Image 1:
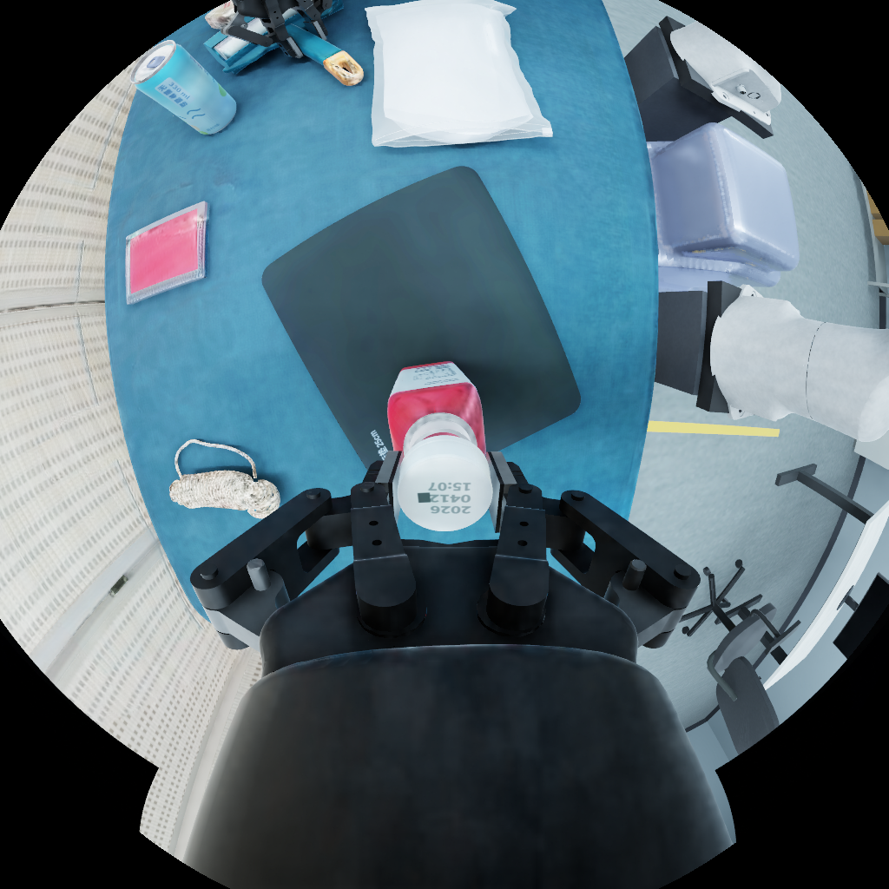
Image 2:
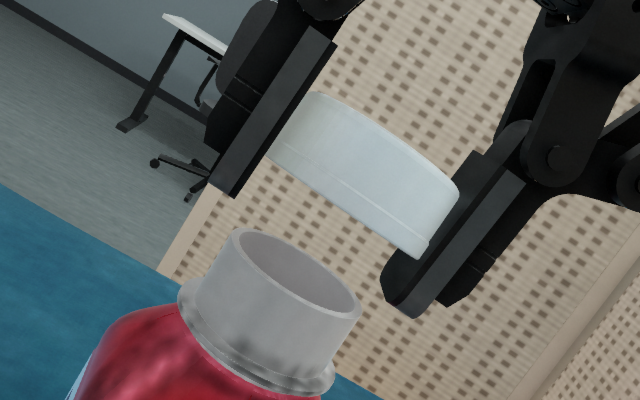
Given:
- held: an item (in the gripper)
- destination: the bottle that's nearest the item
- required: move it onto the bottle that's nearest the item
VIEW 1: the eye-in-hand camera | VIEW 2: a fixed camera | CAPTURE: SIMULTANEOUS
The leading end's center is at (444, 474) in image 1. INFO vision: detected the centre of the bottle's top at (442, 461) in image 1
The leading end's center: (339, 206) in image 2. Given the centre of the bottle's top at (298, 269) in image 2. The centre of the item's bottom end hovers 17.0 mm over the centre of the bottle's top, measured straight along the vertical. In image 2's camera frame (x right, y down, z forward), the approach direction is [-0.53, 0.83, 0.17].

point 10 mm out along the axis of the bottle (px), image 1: (443, 469)
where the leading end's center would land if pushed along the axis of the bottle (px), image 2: (298, 270)
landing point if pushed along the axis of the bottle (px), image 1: (442, 460)
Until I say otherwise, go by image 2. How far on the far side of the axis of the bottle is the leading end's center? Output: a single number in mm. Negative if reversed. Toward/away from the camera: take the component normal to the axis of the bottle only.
-0.4
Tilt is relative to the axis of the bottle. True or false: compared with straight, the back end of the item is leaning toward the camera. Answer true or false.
false
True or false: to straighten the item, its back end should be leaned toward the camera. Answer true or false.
true
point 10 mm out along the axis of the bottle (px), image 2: (322, 232)
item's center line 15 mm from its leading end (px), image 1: (445, 494)
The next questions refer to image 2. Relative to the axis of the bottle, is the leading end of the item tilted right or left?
left
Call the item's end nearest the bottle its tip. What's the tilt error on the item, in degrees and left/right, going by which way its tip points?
2° left
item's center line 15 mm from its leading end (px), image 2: (379, 149)
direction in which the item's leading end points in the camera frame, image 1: [-0.01, -0.48, 0.88]
